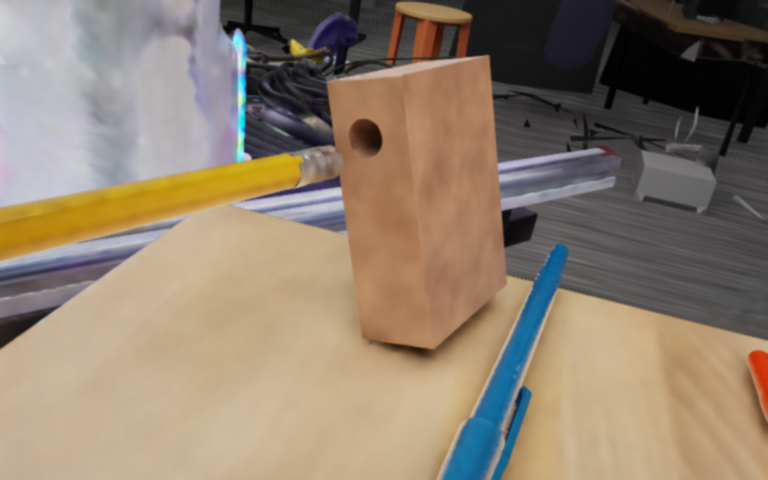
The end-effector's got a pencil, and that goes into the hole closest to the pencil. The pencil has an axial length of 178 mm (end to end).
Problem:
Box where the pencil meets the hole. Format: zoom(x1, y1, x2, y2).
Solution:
zoom(250, 50, 440, 240)
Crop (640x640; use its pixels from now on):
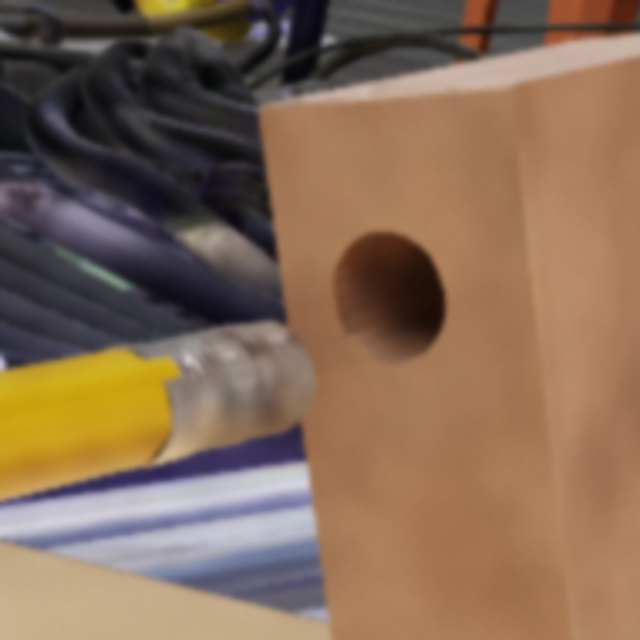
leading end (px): [268, 377]
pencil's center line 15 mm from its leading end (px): [127, 408]
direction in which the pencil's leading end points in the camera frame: [0.54, -0.22, 0.82]
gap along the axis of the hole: 1.00 cm
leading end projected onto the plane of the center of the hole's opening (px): [349, 348]
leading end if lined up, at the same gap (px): [307, 324]
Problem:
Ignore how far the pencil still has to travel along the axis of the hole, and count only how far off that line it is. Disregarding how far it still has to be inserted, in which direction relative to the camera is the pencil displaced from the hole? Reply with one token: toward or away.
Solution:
away
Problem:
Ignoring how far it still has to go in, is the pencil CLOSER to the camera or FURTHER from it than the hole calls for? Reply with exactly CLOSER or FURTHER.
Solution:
FURTHER
